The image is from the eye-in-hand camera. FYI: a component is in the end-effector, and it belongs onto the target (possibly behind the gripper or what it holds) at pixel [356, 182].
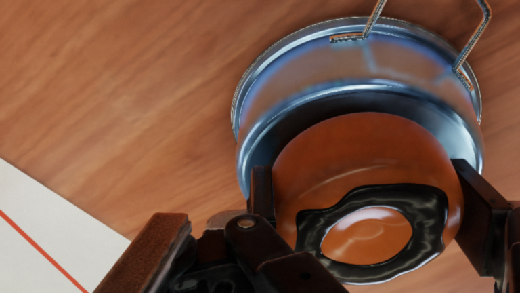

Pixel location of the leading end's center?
(355, 177)
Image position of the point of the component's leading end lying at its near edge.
(350, 110)
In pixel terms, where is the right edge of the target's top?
(482, 174)
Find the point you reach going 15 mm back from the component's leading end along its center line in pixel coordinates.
(363, 211)
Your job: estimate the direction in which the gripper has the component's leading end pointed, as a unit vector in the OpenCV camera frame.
[-0.01, -0.67, 0.74]
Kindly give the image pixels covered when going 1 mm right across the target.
2.8
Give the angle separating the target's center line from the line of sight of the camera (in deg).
47
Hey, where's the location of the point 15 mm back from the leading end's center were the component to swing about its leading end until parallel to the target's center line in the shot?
(358, 211)
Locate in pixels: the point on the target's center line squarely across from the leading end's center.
(357, 196)
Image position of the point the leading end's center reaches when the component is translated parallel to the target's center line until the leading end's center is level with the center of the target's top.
(354, 163)
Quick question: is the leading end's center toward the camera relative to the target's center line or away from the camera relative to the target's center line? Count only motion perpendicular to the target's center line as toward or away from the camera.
Toward
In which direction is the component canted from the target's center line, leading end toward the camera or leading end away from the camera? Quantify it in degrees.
0°
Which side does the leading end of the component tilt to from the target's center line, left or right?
Left
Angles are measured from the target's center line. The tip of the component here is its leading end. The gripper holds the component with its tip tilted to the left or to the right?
The tip is tilted to the left.
